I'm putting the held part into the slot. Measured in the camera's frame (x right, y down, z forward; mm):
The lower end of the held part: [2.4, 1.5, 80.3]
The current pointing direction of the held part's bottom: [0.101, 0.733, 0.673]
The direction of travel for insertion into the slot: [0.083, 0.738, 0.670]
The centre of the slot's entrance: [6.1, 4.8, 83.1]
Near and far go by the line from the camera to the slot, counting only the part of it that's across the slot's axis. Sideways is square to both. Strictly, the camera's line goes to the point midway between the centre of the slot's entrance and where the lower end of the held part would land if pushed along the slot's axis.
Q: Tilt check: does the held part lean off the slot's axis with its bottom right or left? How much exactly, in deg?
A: Right, 1°
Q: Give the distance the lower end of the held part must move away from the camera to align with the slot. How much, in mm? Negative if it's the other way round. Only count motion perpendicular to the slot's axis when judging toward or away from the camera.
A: -0.1
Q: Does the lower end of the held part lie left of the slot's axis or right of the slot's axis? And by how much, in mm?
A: Left, 3.3 mm
